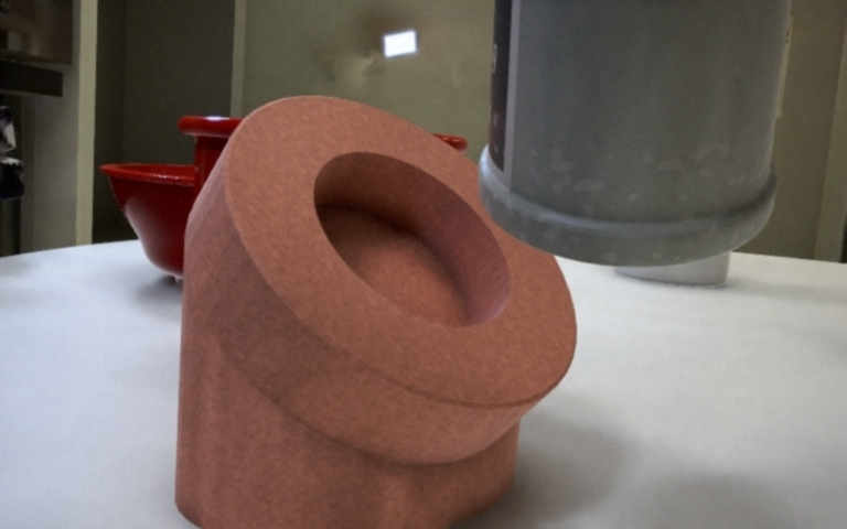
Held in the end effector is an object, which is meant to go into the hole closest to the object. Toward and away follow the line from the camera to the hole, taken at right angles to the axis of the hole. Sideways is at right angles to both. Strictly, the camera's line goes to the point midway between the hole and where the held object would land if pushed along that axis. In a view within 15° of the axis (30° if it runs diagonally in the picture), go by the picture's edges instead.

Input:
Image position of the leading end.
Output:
(620, 193)
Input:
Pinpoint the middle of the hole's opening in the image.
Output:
(416, 233)
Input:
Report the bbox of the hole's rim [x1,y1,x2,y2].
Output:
[314, 152, 510, 326]
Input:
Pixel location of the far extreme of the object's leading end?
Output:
(647, 137)
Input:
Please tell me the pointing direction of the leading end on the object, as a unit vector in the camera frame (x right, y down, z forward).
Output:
[0.05, 0.84, 0.54]
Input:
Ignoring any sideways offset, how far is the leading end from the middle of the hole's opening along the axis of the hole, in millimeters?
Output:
46.3 mm
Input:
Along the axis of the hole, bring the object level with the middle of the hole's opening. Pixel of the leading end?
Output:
(462, 357)
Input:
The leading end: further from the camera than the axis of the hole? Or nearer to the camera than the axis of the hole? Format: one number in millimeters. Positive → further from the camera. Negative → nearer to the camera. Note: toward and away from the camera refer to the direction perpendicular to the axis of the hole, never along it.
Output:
-22.2
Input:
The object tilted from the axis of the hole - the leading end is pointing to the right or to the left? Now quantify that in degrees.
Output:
Right, 35°
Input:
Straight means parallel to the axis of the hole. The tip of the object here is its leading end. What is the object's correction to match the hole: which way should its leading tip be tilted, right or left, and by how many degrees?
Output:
Left, 35 degrees
